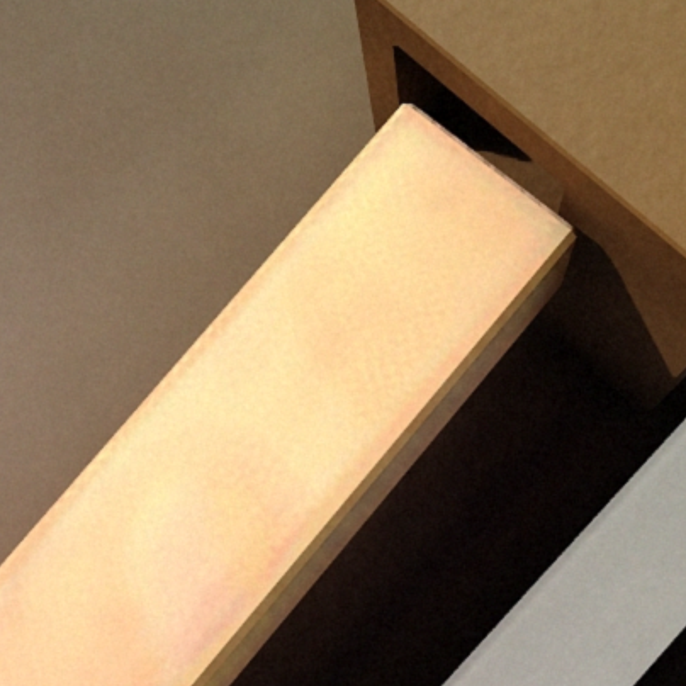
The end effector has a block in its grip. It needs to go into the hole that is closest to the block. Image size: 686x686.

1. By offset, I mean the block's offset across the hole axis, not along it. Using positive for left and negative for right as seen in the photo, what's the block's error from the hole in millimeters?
-6 mm
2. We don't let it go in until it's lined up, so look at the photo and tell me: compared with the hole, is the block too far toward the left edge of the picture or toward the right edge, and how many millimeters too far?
Toward the right edge, 6 mm
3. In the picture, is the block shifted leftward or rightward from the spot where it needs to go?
It's shifted rightward.
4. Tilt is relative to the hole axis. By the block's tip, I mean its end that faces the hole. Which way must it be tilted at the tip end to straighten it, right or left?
right
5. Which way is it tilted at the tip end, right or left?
left
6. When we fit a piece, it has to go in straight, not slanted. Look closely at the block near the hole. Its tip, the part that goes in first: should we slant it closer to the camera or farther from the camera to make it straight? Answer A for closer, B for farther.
B
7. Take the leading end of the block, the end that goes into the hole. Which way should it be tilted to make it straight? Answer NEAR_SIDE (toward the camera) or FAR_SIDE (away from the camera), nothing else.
FAR_SIDE
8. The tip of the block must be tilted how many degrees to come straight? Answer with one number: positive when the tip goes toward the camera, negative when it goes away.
-2°
